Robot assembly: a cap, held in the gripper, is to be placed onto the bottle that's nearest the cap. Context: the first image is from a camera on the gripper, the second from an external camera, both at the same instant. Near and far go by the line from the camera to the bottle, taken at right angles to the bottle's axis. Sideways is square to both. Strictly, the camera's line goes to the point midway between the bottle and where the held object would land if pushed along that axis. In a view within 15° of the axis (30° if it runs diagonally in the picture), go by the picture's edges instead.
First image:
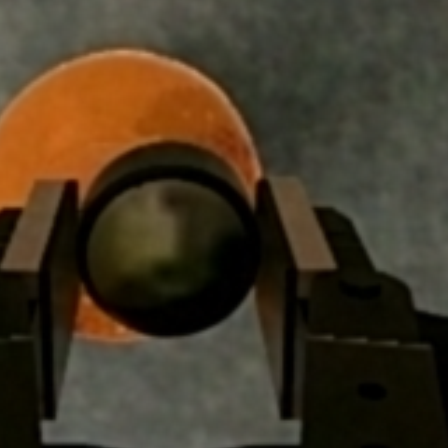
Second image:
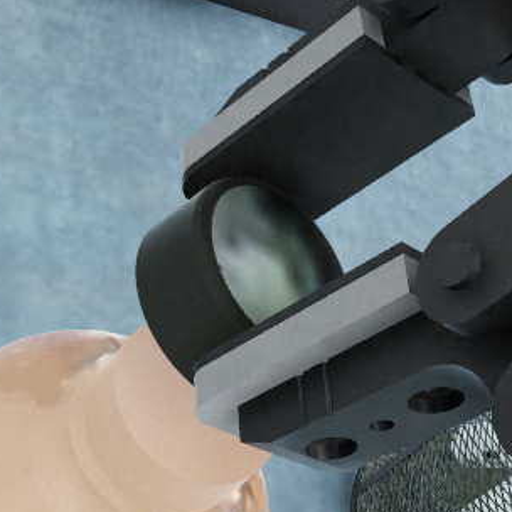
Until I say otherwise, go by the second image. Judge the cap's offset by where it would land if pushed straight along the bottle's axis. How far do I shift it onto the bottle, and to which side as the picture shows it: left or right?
6.9 mm to the right
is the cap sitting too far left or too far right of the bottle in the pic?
too far left
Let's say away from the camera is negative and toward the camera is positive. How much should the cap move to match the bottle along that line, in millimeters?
+9.0 mm
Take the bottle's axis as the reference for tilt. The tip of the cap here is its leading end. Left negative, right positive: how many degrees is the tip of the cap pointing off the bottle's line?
-12°
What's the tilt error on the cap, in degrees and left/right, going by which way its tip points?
12° left
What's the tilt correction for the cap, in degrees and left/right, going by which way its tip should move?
12° right
